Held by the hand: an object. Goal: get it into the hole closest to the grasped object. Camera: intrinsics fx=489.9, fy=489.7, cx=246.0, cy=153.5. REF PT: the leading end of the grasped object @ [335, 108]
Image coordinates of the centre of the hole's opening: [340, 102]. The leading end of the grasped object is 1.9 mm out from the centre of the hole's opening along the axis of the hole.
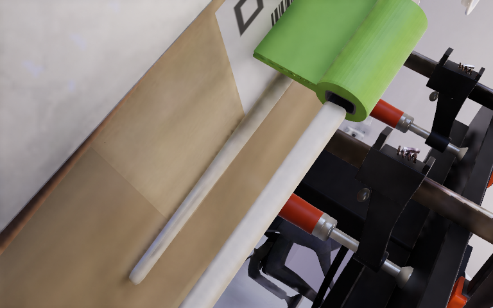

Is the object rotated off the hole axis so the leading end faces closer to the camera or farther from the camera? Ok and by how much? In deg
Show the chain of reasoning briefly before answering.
If it were straight, the object would be seen about 65° from end-on
It's seen about 53° from end-on
Its back end leans 65 - 53 = 12° closer to the camera, so its leading end points farther from the camera
Answer: 12° farther

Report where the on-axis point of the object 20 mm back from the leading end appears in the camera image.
[291, 172]

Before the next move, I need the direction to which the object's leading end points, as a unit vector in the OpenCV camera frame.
[0.54, -0.70, 0.46]

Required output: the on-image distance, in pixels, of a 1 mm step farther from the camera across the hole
2.0

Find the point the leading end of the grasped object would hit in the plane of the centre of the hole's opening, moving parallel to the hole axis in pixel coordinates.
[340, 102]

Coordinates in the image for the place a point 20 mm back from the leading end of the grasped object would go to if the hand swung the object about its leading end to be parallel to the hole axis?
[286, 178]
